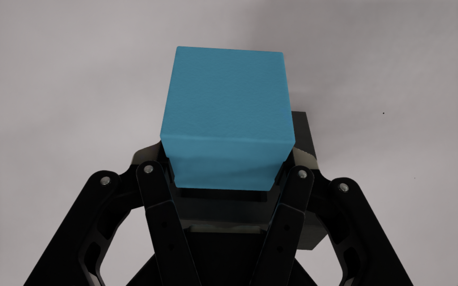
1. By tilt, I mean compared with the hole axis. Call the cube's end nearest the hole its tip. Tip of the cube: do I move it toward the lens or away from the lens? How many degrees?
Toward the lens, 9°
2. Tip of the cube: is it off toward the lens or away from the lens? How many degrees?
Away from the lens, 9°
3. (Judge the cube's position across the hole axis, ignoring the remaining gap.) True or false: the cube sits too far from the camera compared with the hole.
False
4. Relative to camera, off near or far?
Near
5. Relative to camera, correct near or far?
Far
